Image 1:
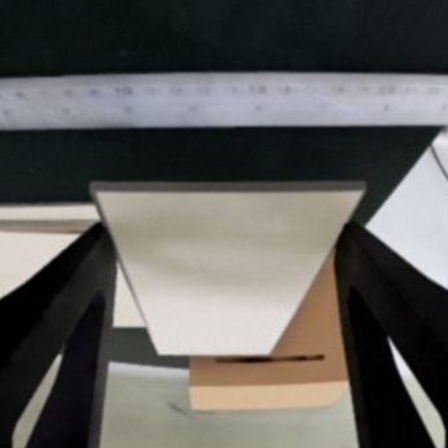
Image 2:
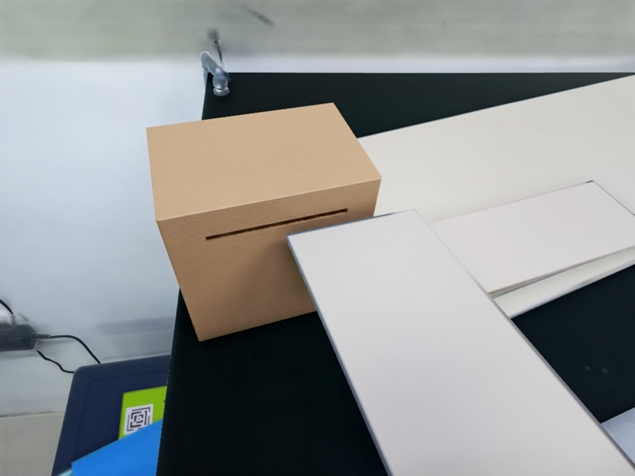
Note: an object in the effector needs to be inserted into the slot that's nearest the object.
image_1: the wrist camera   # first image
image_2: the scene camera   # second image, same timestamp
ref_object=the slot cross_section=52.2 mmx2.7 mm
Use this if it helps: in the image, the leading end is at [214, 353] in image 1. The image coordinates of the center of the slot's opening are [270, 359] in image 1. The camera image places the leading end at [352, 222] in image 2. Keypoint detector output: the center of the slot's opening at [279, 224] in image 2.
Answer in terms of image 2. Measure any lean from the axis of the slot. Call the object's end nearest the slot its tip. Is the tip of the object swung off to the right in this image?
No.

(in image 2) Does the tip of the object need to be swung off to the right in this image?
Yes.

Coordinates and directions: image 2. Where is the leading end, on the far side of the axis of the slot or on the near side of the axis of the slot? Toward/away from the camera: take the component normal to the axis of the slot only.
far side

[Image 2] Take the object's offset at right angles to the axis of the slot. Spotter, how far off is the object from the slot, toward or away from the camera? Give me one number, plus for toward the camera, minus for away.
-10.7 mm

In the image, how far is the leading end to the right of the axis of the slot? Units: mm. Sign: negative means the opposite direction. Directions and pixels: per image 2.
24.5

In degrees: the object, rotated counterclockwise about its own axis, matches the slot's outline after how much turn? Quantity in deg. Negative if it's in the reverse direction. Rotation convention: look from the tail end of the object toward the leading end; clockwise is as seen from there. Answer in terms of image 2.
0.0

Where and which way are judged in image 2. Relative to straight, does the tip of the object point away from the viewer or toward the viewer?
away

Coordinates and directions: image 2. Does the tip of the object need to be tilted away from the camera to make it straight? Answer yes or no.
no
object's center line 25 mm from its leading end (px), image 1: [215, 342]
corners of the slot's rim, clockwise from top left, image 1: [215, 357], [324, 354], [324, 359], [215, 363]
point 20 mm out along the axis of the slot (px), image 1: [275, 346]
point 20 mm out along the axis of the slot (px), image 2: [295, 267]
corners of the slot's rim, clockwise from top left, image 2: [205, 237], [347, 208], [347, 213], [206, 242]
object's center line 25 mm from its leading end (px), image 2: [381, 267]
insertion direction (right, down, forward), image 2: [-0.32, -0.72, 0.61]
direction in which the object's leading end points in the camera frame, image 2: [-0.33, -0.63, 0.71]
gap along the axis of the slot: 4.2 mm
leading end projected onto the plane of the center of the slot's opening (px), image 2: [348, 214]
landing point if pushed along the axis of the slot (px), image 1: [213, 356]
